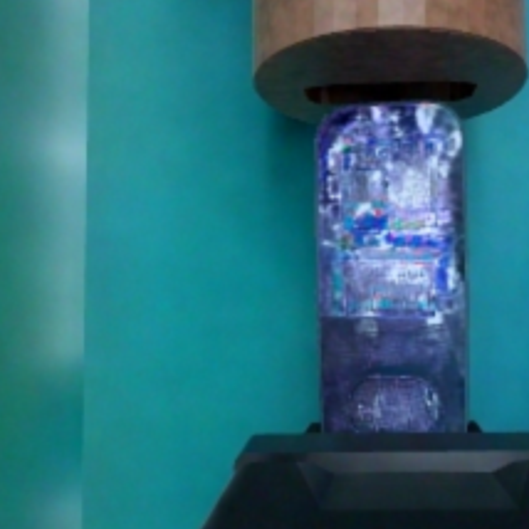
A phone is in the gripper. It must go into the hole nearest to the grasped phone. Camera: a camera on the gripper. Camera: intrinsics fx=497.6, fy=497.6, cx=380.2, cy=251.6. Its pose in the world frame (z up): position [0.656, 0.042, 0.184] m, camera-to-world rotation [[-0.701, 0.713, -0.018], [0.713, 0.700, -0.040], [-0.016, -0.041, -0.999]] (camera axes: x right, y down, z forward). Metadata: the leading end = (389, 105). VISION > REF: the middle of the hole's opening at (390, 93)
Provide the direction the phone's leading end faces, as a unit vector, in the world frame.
[-0.70, -0.71, 0.08]

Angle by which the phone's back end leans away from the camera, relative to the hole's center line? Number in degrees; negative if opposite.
4

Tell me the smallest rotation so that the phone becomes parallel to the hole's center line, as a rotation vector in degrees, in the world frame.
[3, -3, 1]

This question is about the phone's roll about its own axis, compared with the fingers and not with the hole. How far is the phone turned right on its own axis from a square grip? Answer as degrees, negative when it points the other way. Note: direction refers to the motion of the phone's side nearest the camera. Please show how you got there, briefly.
Across its leading end, its midline runs from (335, 108) to (445, 101)
Square in the fingers, that would run from (334, 106) to (444, 104)
So it's rolled about 9° left
=> -9

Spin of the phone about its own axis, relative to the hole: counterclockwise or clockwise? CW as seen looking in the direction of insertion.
Counterclockwise
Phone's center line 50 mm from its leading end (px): (391, 264)
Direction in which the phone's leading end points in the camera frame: [-0.02, -1.00, -0.03]
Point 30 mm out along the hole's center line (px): (392, 189)
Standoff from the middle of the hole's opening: 2.8 mm
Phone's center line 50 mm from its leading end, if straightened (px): (393, 264)
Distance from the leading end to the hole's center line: 2.4 mm
